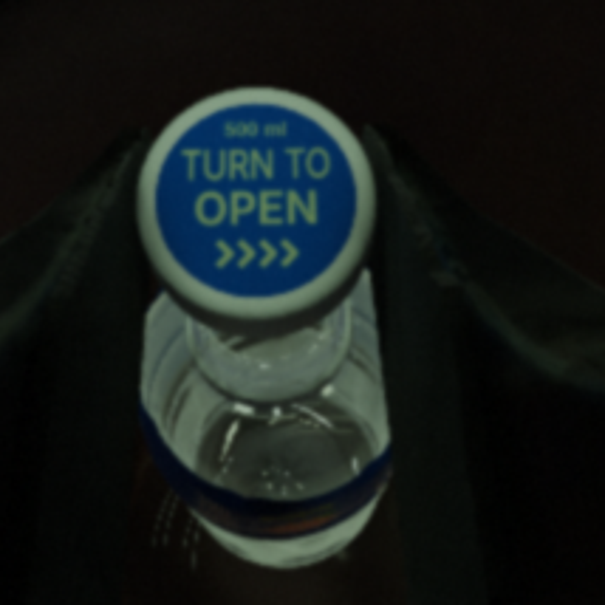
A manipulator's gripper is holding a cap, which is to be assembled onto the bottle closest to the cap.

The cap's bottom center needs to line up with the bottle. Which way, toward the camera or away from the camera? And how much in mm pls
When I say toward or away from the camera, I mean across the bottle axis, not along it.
away, 2.3 mm
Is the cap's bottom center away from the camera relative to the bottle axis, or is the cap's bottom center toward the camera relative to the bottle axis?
toward
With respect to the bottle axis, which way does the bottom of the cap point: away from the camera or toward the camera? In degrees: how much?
away, 10°
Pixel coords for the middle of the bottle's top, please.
(265, 296)
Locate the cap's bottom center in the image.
(258, 226)
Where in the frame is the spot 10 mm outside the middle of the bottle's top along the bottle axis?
(263, 275)
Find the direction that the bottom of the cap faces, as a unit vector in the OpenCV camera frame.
[0.06, 0.39, 0.92]
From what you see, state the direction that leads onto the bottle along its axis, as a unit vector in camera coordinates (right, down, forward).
[0.08, 0.54, 0.84]
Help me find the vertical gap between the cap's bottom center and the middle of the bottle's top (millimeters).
35.7 mm
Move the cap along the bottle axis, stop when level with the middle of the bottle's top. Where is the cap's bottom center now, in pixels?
(268, 309)
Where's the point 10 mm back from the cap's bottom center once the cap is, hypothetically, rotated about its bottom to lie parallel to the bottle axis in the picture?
(254, 195)
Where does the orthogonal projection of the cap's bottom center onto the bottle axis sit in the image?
(254, 210)
